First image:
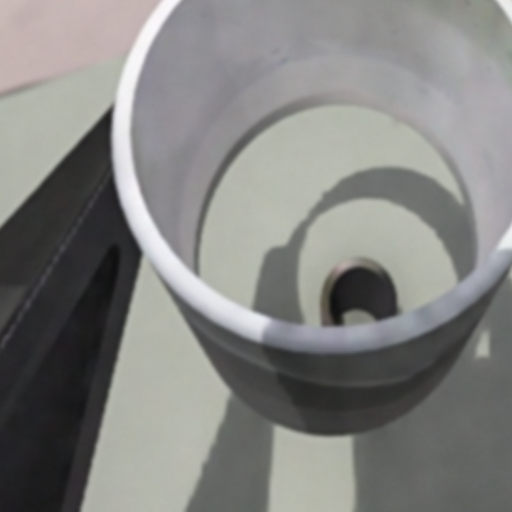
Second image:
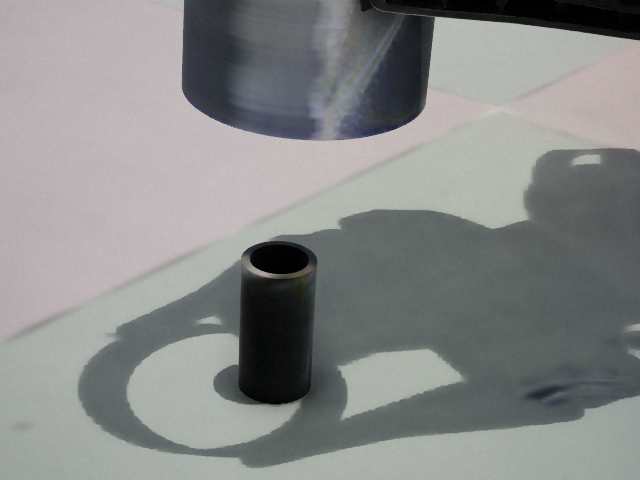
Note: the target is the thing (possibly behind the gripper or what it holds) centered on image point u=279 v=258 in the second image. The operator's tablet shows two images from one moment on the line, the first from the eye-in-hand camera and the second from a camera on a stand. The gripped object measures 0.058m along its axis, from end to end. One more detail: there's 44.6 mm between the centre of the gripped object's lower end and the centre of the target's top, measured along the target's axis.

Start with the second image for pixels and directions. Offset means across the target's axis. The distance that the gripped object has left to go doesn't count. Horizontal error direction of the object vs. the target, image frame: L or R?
R
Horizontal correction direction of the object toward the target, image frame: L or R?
L
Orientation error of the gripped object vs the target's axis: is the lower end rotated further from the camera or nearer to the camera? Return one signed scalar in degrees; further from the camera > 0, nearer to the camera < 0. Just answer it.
-1.0
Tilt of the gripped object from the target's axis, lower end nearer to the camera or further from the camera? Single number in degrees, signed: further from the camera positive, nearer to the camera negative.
-1.0
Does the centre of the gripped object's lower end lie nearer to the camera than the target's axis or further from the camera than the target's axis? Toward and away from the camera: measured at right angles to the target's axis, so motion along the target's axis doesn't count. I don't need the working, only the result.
Nearer
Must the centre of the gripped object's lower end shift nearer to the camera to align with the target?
No
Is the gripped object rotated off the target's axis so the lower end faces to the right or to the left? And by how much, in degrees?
Left, 1.0°
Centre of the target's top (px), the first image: (358, 300)
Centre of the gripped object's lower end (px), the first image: (337, 237)
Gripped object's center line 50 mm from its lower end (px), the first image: (338, 110)
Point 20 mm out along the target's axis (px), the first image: (360, 271)
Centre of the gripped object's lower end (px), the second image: (304, 90)
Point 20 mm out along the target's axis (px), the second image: (282, 182)
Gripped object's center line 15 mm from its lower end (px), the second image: (308, 26)
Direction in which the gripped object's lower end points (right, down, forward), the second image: [-0.07, 0.88, 0.47]
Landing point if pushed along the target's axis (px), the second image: (295, 265)
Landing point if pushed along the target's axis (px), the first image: (338, 309)
